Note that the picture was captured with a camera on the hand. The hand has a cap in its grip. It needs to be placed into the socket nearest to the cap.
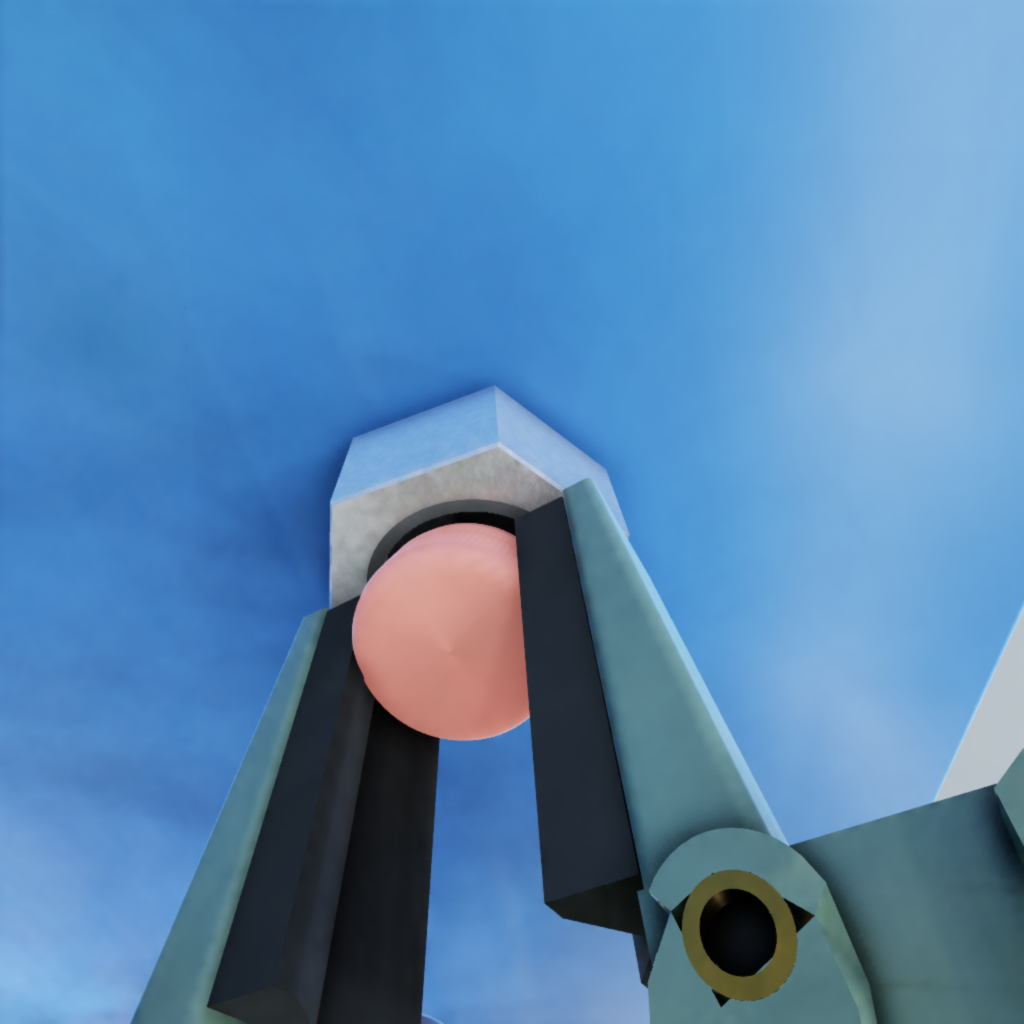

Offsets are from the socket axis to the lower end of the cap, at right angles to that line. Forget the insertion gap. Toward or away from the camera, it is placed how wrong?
Too much toward the camera
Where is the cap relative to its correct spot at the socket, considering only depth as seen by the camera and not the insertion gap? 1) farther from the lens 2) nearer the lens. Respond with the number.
2
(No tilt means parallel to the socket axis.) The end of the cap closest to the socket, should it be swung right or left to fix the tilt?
It should be swung left.
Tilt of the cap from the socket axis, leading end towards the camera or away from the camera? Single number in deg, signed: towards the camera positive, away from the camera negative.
-20
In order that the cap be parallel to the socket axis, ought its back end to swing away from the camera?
yes
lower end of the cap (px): [473, 608]
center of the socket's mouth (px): [473, 587]
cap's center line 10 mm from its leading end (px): [458, 636]
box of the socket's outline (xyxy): [380, 512, 563, 651]
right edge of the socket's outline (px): [563, 586]
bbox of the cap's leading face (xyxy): [386, 520, 563, 689]
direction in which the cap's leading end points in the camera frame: [0.13, -0.24, 0.96]
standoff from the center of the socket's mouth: 7.2 mm
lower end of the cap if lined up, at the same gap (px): [473, 618]
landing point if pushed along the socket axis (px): [473, 577]
